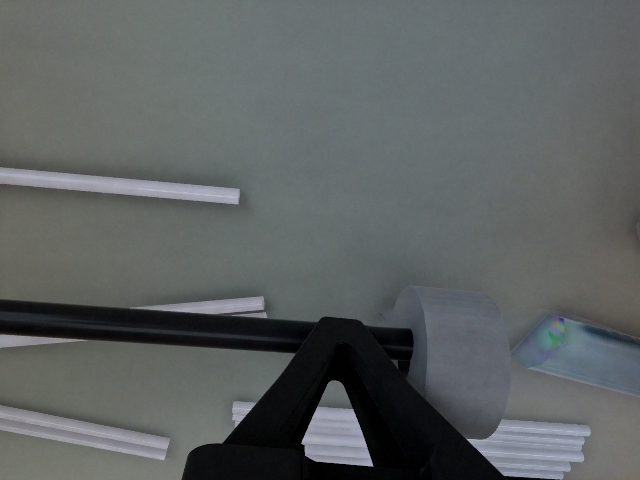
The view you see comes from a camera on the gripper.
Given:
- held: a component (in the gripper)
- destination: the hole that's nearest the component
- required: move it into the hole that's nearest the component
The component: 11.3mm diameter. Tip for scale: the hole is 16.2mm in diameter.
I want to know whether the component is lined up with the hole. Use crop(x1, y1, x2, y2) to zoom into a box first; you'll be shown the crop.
crop(340, 290, 480, 430)
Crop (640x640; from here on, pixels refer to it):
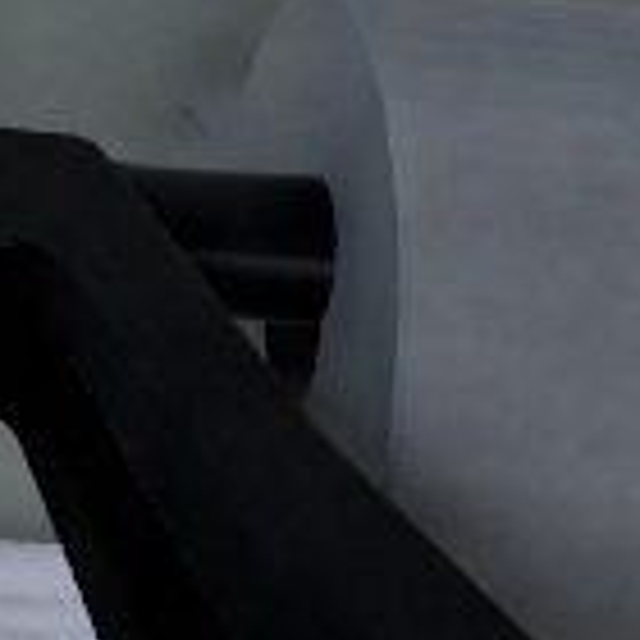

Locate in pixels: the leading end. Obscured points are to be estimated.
(314, 249)

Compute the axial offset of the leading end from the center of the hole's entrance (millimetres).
0.3 mm

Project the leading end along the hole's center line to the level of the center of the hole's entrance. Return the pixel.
(317, 249)

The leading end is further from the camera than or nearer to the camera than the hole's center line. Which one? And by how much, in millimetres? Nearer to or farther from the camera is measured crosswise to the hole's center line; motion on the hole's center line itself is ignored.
Nearer, 6.2 mm
